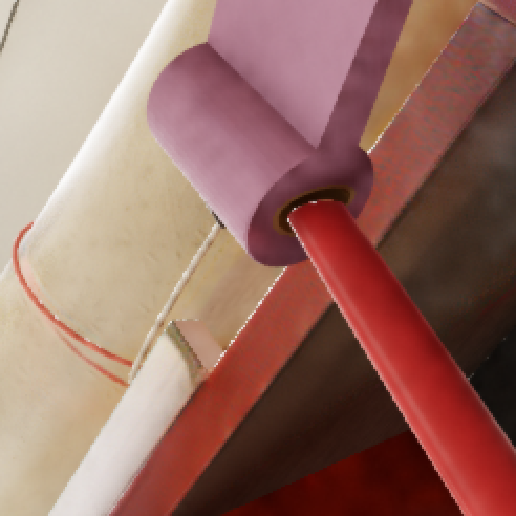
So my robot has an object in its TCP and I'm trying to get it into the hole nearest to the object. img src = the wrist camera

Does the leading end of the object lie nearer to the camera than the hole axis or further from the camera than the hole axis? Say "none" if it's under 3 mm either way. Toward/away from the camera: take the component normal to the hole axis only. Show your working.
Leading end at (313, 209), hole at (314, 210)
Gap along the axis ≈ 1.9 mm
Pushed straight in, it lands at (308, 203)
Its miss has a component of 9.4 px nearer to the camera
Scale that way ≈ 2.57 px/mm
Offset = 9.4 / 2.57 = 3.7 mm
Answer: nearer
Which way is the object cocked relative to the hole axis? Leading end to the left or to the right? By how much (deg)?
8 degrees right
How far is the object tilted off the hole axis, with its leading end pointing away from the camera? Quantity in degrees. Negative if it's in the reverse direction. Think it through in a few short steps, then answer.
If it were straight, the object would be seen about 57° from end-on
It's seen about 61° from end-on
Its rear end leans 61 - 57 = 4° further from the camera, so its leading end points nearer to the camera
Answer: -4
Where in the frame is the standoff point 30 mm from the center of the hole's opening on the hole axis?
(403, 305)
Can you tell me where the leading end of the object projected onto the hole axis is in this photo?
(320, 215)
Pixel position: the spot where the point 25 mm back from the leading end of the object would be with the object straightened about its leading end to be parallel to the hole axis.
(388, 289)
